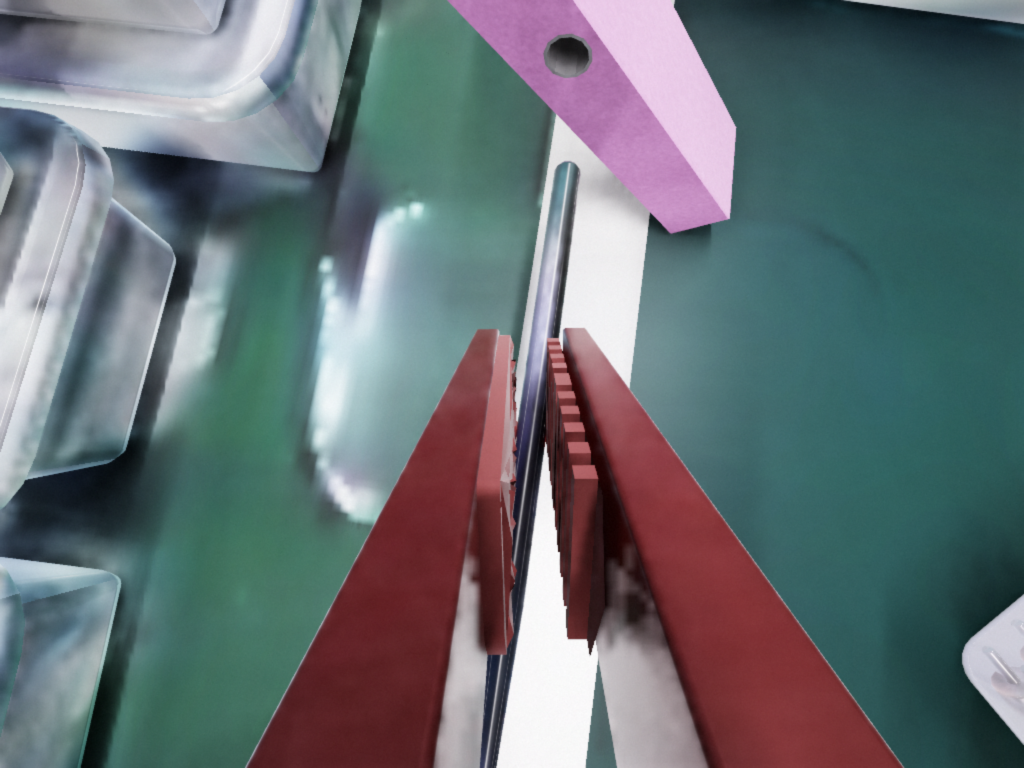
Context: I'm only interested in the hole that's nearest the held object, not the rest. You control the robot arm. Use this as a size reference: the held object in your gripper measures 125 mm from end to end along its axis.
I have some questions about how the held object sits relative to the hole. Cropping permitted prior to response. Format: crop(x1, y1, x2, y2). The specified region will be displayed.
crop(380, 0, 700, 320)
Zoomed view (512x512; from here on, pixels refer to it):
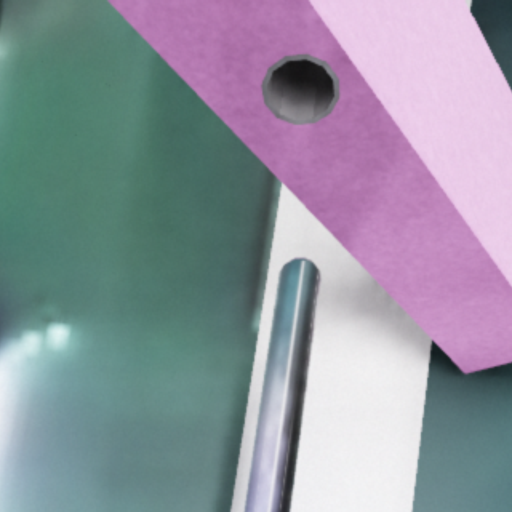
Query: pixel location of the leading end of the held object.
[301, 267]
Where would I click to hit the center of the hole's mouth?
[300, 91]
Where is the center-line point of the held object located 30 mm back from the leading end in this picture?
[273, 471]
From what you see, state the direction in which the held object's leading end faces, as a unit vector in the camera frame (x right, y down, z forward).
[0.15, -0.96, 0.22]
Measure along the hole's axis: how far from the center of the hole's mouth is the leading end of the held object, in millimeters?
23 mm
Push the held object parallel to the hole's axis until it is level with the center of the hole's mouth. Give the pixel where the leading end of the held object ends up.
[321, 116]
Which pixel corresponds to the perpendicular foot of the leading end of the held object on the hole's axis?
[279, 247]
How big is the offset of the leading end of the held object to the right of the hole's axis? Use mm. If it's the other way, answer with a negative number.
3
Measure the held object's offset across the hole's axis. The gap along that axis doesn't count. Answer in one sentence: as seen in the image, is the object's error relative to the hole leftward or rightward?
Its error is rightward.
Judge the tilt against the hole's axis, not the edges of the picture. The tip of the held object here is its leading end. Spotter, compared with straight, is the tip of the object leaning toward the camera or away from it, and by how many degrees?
Away from the camera, 4°
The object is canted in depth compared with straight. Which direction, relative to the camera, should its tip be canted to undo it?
Toward the camera
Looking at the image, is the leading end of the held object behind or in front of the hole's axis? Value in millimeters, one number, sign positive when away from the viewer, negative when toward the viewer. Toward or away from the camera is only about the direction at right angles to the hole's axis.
4
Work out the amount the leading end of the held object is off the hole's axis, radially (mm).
5 mm
